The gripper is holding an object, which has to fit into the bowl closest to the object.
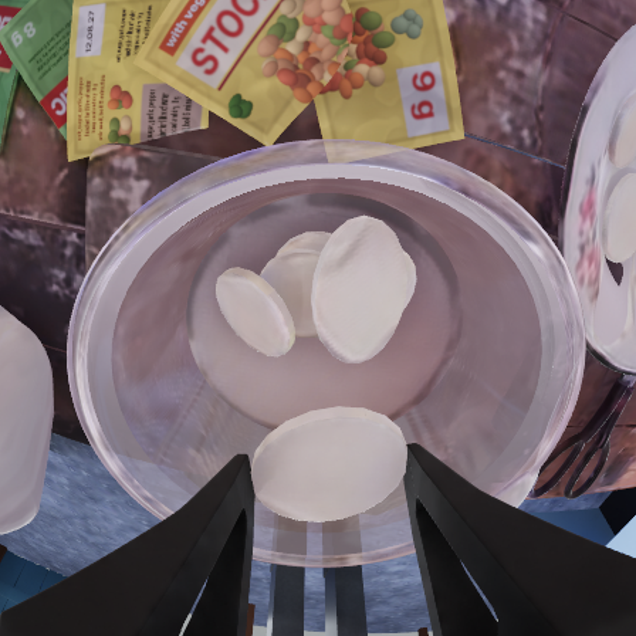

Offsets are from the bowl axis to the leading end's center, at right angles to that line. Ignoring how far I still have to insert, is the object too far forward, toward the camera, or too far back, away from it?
It's too far forward.
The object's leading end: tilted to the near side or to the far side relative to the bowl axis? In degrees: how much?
far side, 4°
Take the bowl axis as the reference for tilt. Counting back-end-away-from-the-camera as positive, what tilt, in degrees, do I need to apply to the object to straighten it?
4 degrees
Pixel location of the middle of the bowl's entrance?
(331, 437)
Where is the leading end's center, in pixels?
(328, 463)
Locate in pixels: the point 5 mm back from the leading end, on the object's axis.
(328, 476)
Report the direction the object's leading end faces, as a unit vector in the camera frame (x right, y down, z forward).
[-0.01, -0.29, 0.96]
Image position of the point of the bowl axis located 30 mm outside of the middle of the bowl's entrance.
(335, 511)
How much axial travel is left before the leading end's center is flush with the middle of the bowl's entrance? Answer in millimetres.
19.7 mm
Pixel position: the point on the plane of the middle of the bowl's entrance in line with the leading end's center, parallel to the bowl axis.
(326, 417)
